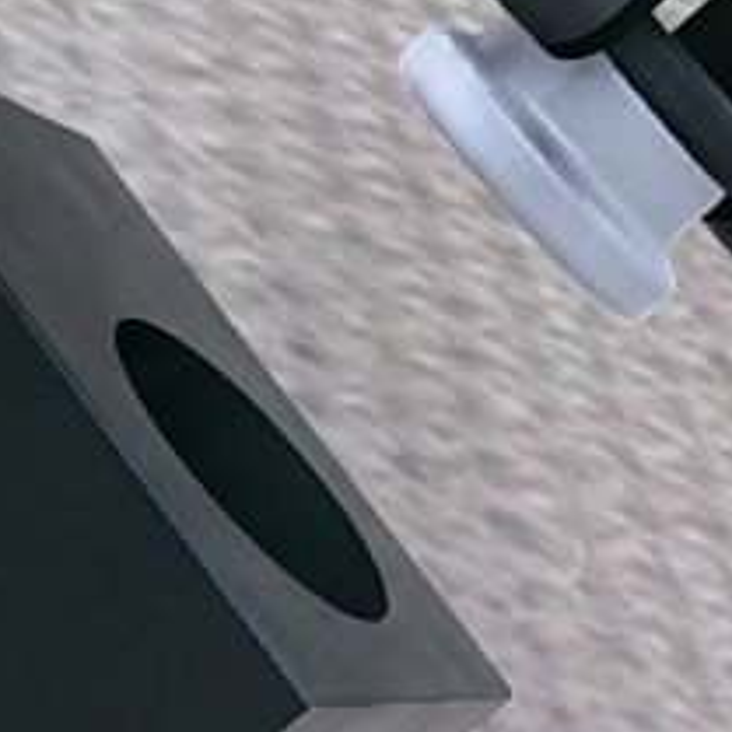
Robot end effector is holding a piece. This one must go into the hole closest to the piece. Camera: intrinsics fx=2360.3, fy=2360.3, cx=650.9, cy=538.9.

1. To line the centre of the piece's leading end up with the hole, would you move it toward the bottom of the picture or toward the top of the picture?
down
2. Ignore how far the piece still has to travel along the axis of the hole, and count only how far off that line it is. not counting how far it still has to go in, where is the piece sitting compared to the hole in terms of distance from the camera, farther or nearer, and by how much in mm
farther, 1 mm
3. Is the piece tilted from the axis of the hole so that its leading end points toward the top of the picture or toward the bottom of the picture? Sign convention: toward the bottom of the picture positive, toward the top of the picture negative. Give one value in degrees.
1
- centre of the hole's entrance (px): [255, 469]
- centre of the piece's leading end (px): [514, 197]
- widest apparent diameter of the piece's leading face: 360 px
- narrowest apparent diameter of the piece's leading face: 32 px
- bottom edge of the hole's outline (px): [386, 615]
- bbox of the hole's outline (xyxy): [114, 319, 388, 622]
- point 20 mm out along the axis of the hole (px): [485, 271]
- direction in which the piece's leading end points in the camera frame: [-0.75, 0.65, 0.14]
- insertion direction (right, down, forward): [-0.76, 0.63, 0.14]
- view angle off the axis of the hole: 76°
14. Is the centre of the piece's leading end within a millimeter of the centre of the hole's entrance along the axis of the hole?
no
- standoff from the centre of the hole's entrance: 24 mm
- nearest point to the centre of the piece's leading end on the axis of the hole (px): [537, 227]
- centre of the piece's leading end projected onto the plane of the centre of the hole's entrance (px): [235, 438]
